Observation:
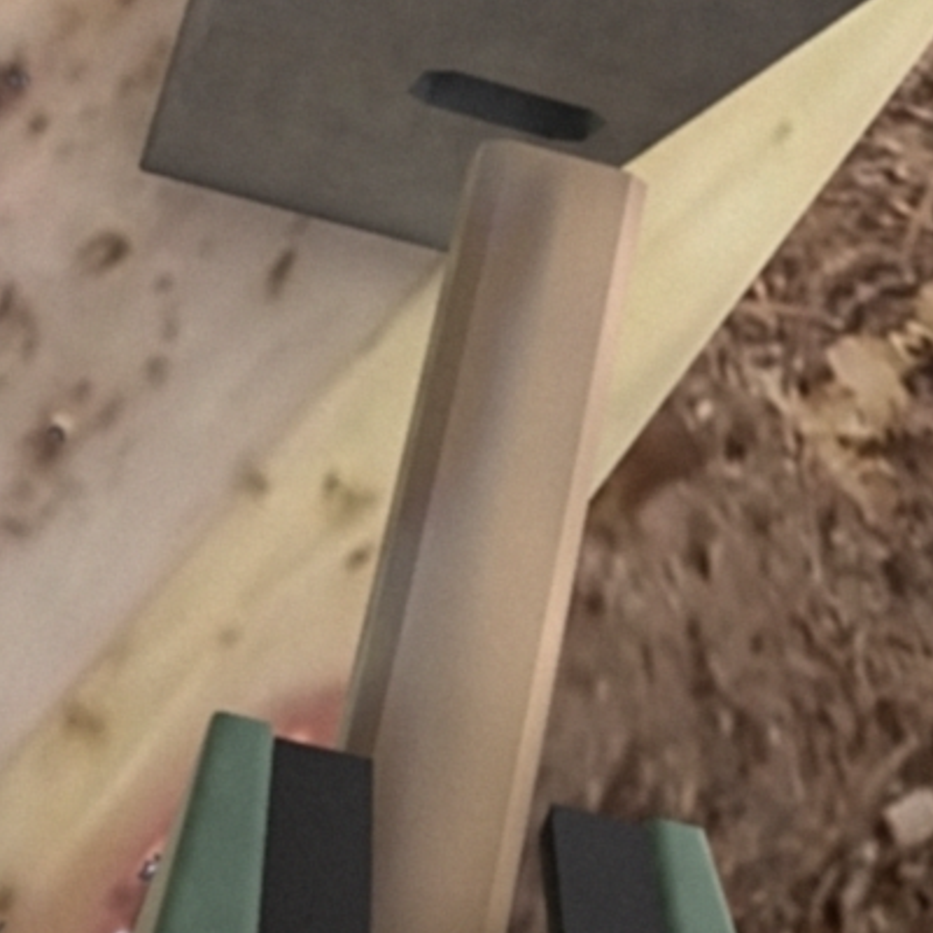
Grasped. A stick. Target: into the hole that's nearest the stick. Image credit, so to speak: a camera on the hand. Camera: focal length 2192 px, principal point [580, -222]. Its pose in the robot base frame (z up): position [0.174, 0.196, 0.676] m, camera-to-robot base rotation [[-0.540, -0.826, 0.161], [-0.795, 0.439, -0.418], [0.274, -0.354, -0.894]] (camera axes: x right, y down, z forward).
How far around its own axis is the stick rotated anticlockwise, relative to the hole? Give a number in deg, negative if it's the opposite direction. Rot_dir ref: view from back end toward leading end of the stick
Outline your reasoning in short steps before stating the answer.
Across its leading end, its midline runs from [476, 151] to [638, 195]
Matched to the hole, that would run from [478, 150] to [636, 196]
So it's rolled about 3° anticlockwise
So: 3
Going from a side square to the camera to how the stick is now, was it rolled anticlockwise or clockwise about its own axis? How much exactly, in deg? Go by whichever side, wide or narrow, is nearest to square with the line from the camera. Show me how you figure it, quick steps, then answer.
Across its leading end, its midline runs from [476, 151] to [638, 195]
Square to the camera, that would run from [475, 155] to [640, 191]
So it's rolled about 9° clockwise
So: Clockwise, 9°
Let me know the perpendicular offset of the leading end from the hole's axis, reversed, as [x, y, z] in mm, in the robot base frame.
[3.3, 3.2, -6.6]
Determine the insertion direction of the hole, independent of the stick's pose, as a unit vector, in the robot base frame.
[0.69, -0.72, 0.00]
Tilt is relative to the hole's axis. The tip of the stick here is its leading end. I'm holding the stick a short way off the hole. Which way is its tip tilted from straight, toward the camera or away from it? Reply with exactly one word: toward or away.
away
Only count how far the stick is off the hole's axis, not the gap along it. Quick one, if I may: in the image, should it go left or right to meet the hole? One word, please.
left
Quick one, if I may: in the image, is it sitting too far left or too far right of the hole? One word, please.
right
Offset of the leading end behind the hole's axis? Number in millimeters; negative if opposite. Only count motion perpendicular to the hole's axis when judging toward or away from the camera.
-5.6
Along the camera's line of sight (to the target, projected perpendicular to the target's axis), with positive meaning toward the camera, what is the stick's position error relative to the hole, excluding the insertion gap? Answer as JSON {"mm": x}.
{"mm": 5.6}
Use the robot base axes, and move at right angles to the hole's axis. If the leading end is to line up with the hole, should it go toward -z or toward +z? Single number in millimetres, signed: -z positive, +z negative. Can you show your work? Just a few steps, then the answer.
Move to the right ≈ -5.9 mm, along [-0.71, -0.67, 0.20]
Move away from the viewer ≈ 5.6 mm, along [-0.15, -0.14, -0.98]
z: -5.9 × 0.2 + 5.6 × -0.98 = -6.7 mm
So: 6.7
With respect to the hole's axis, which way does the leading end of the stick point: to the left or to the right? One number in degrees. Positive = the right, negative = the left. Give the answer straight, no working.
0
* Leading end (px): [557, 173]
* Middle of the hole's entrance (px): [506, 106]
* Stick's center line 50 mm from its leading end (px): [429, 778]
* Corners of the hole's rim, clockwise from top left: [431, 63], [616, 116], [575, 147], [401, 97]
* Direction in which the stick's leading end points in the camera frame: [0.20, -0.86, 0.47]
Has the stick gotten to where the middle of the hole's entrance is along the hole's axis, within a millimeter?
No
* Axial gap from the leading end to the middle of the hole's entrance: 6.4 mm
